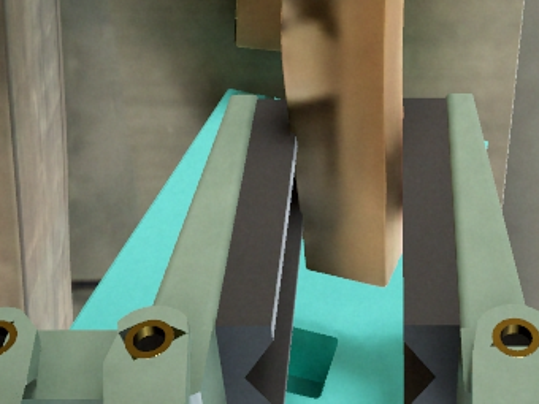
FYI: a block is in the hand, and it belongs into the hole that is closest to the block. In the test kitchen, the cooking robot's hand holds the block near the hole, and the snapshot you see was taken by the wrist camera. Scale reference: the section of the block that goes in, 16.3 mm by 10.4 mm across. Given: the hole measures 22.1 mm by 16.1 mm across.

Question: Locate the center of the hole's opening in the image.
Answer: (276, 354)

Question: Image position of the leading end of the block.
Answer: (355, 261)

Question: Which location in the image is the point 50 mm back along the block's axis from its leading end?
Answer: (345, 34)

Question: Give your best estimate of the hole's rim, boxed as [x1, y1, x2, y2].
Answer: [207, 312, 341, 400]

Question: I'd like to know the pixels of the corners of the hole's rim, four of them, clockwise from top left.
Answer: (236, 312), (341, 337), (319, 400), (207, 373)

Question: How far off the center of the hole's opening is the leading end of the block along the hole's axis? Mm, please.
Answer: 25.0 mm

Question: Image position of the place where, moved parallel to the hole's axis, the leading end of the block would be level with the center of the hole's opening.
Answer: (345, 357)

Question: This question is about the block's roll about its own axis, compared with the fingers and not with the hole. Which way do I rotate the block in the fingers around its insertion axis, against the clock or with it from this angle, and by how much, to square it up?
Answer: Against the clock, 19.7°

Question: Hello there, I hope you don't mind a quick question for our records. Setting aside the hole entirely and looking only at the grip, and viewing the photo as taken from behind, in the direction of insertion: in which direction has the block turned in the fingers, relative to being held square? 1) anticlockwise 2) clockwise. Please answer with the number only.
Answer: 2

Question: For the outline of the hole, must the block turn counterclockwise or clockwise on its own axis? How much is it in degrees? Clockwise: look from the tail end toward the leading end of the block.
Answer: Counterclockwise, 7.6°

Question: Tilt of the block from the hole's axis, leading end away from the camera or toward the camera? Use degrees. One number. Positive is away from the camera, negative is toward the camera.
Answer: 2.9

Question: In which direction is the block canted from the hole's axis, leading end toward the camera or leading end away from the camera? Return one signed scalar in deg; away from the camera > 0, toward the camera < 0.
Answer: 2.9
